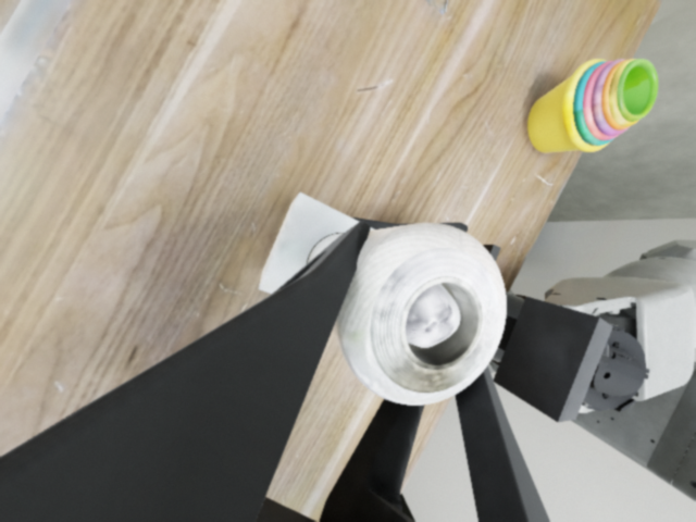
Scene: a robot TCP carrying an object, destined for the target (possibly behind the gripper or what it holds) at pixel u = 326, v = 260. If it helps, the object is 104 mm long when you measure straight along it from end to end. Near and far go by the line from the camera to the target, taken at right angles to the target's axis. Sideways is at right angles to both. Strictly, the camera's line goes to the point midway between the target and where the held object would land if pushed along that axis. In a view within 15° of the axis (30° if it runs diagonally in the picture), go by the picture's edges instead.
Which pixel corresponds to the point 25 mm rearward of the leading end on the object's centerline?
(352, 274)
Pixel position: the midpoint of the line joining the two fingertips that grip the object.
(406, 275)
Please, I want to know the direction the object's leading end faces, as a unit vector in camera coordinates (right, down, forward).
[-0.26, -0.10, 0.96]
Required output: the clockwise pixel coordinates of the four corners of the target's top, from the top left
(299, 191), (386, 234), (350, 320), (257, 289)
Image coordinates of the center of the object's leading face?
(342, 268)
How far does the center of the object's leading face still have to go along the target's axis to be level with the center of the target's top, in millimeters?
Unclear when looking along the axis: probably 0 to 13 mm. A side view would help.
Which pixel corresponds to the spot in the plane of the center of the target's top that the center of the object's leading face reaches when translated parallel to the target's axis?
(340, 268)
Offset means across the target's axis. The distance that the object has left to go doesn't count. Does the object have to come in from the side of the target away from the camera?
Yes
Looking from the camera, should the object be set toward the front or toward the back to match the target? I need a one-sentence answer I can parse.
It should be set toward the front.
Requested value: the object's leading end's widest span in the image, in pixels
72
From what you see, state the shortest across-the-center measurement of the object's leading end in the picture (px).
69
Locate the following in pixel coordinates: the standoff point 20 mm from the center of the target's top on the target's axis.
(334, 264)
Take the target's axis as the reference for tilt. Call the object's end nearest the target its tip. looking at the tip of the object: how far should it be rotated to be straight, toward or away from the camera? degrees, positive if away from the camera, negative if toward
-4°
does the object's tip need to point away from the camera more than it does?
no
